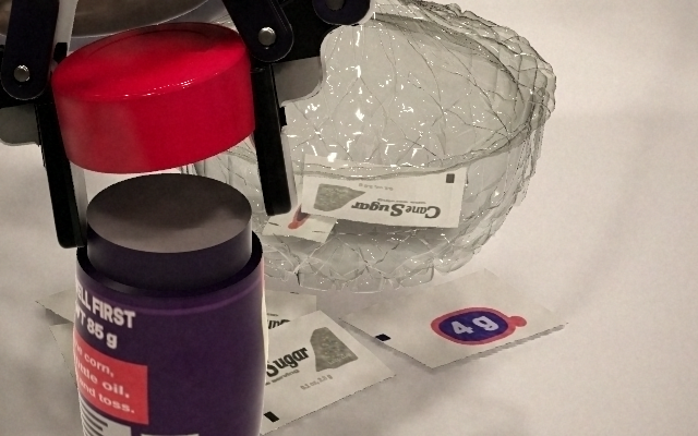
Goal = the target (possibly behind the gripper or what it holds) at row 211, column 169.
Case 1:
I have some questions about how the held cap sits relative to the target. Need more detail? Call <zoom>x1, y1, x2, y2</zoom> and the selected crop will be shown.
<zoom>20, 60, 300, 340</zoom>
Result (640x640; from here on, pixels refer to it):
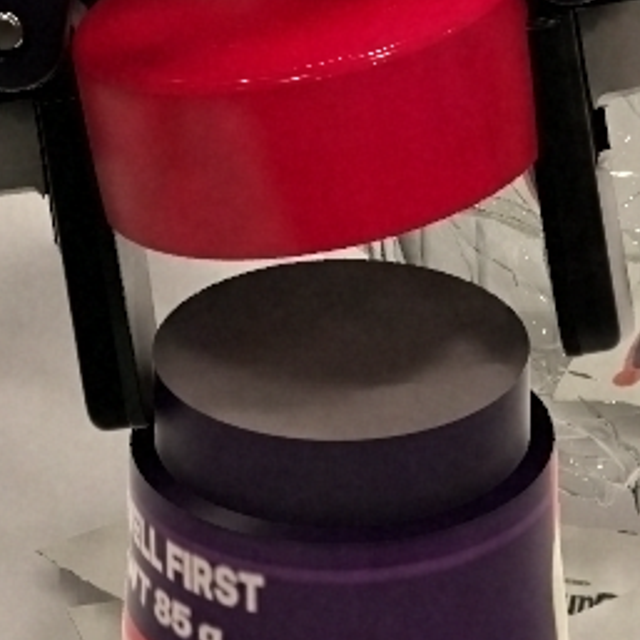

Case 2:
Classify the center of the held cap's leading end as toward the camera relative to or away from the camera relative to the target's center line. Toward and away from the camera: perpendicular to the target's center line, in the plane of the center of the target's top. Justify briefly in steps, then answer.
Bottom at (328, 165), target at (341, 346)
Gap along the axis ≈ 19.7 mm
Pushed straight on, it lands at (330, 322)
Its miss has a component of 24.9 px away from the camera
Scale that way ≈ 4.28 px/mm
Offset = 24.9 / 4.28 = 5.8 mm
=> away

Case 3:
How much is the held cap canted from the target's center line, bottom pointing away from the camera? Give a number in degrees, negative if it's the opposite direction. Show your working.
If it were straight, the held cap would be seen about 63° from end-on
It's seen about 69° from end-on
Its back end leans 69 - 63 = 6° away from the camera, so its bottom points toward the camera
=> -6

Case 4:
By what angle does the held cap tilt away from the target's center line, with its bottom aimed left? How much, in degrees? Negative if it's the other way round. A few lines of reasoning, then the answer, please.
Bottom at (328, 165)
10 mm back along its center line: (310, 82)
If it were straight, that would be at (326, 84)
The difference has a component of 16.0 px left
At about 9.12 px/mm, that's 16.0 / 9.12 = 1.8 mm
Its back end leans asin(1.8 / 10) = 10° that way, so its bottom points right
=> -10

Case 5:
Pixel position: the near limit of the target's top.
(342, 440)

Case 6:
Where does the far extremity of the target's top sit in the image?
(339, 258)

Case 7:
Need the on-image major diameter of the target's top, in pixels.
374 px

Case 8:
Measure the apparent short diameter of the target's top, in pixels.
179 px

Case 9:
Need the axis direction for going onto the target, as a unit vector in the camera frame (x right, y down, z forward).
[-0.02, 0.88, 0.48]

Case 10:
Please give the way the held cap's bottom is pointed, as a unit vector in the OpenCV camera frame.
[0.16, 0.90, 0.40]
